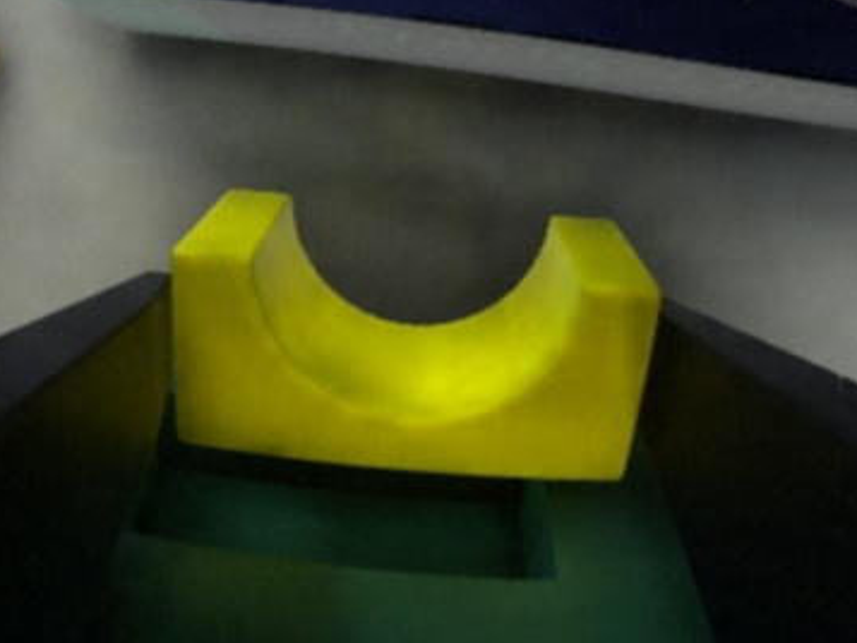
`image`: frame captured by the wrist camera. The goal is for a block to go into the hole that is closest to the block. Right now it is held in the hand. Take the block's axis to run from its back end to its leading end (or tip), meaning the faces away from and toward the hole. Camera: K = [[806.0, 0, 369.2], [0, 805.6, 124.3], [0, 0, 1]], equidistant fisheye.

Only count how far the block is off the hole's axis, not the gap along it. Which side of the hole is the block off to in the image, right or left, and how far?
Right, 10 mm
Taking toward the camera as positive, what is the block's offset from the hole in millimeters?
-9 mm
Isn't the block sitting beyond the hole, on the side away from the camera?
Yes
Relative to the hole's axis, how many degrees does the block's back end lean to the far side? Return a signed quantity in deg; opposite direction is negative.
7
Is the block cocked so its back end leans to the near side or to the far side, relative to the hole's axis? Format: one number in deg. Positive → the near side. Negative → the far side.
-7
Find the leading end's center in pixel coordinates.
(403, 416)
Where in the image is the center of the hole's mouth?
(327, 481)
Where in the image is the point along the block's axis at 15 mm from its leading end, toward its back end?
(411, 324)
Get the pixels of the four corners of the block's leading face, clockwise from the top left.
(227, 350), (588, 380), (623, 483), (174, 445)
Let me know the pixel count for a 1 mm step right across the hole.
7.1
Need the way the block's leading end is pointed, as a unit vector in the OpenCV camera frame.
[-0.06, 0.98, 0.19]
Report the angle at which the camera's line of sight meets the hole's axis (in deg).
47
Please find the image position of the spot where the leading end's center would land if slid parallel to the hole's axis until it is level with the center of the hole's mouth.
(400, 444)
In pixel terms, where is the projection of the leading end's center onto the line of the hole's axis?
(329, 452)
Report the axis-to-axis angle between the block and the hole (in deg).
7
